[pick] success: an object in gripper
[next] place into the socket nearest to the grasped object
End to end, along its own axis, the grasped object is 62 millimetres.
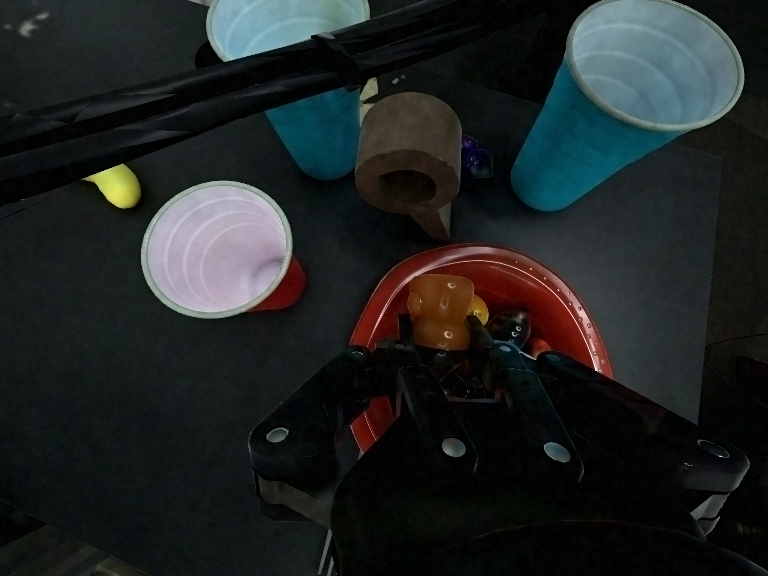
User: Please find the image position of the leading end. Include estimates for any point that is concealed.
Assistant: [440, 275]
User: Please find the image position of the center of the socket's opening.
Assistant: [405, 188]
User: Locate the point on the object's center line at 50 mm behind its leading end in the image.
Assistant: [435, 361]
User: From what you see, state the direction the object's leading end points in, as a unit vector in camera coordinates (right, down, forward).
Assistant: [0.06, -1.00, 0.03]
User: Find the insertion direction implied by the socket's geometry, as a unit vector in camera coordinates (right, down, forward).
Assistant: [0.09, -0.97, 0.24]
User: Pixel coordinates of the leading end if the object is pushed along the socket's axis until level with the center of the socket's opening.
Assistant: [444, 188]
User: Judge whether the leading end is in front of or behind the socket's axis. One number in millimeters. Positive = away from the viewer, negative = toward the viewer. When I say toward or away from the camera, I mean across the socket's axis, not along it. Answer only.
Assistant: -1
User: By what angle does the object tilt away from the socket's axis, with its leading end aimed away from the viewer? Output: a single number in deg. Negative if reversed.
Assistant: -12.4
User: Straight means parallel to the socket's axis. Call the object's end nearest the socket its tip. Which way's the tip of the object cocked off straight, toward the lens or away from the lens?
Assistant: Toward
